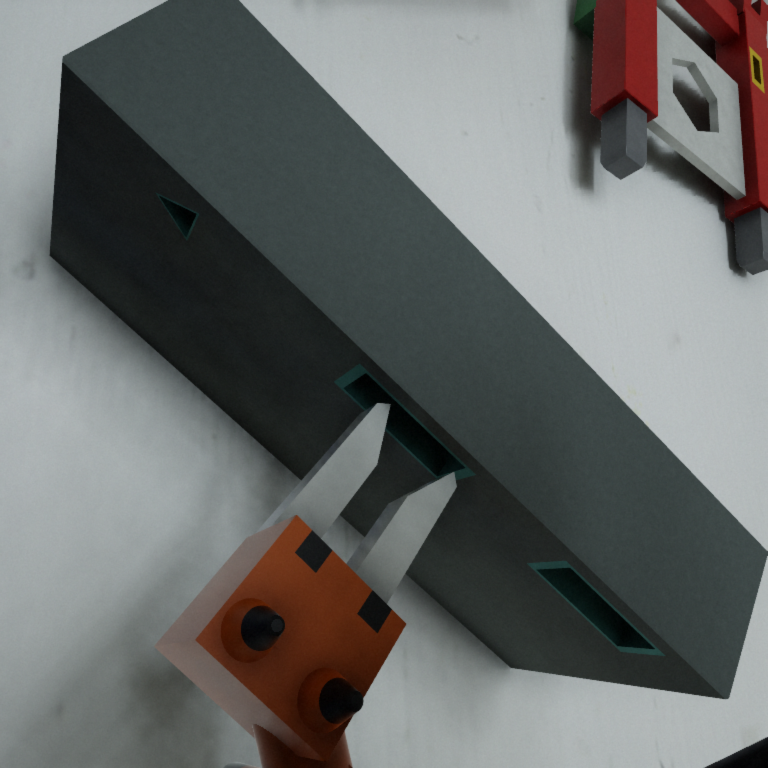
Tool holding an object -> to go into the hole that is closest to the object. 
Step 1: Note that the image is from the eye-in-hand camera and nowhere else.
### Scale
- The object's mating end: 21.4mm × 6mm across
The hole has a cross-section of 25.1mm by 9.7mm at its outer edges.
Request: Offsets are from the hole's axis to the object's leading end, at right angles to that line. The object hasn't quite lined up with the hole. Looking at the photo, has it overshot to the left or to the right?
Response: It has overshot to the right.
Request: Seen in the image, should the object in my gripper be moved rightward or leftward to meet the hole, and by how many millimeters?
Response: Leftward, 3 mm
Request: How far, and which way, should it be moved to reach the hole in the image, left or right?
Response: 3 mm left
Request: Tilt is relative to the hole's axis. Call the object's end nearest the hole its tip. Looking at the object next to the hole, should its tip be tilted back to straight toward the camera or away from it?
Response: Its tip should be tilted back toward the camera.
